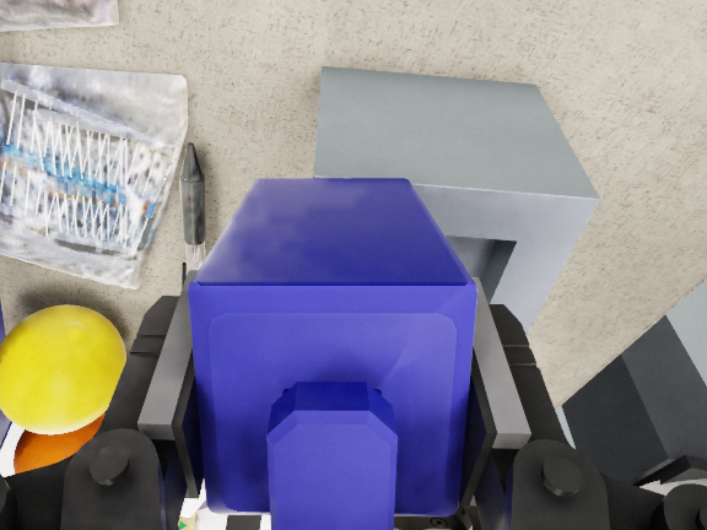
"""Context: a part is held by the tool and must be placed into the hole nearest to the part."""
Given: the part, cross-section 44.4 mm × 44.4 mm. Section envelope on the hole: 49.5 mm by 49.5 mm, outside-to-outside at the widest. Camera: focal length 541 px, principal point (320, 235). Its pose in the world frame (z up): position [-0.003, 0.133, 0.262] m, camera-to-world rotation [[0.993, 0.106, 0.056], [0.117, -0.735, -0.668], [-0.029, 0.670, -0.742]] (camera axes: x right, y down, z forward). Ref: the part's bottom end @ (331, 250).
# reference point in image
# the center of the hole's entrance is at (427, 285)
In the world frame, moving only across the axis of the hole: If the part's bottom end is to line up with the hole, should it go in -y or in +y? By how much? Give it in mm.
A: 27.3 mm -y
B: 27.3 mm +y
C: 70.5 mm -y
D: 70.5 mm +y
A

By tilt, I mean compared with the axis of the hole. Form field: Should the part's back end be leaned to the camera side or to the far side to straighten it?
The back end should be leaned 24° to the far side.

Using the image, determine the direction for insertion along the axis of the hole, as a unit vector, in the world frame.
[0.00, 0.00, -1.00]

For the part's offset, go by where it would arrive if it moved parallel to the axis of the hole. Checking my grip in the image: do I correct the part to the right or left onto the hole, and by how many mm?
Right, 30.2 mm

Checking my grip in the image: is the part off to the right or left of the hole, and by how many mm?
Left, 30.2 mm

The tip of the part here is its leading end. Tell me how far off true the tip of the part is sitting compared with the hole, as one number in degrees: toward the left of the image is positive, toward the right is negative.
4°

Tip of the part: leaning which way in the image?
Left

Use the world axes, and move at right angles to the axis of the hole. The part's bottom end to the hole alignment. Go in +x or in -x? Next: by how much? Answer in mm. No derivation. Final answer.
38.2 mm +x

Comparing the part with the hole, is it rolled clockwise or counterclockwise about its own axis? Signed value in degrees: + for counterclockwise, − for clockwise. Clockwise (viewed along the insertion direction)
5

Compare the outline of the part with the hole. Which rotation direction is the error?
Counterclockwise

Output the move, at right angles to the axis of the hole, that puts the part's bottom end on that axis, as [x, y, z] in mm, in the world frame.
[38.2, -27.3, 0.0]

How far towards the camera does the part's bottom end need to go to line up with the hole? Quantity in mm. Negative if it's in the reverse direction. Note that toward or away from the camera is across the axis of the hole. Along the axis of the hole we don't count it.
-36.0

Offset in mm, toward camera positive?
36.0 mm

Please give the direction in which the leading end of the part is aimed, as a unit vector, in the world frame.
[0.04, -0.41, -0.91]

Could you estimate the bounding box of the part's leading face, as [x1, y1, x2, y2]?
[254, 177, 409, 317]

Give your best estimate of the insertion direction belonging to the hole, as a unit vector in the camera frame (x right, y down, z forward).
[0.03, -0.67, 0.74]

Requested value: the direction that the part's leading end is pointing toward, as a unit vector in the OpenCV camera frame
[0.02, -0.31, 0.95]

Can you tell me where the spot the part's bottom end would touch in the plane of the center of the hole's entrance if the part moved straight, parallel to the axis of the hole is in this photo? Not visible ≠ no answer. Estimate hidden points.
(332, 216)
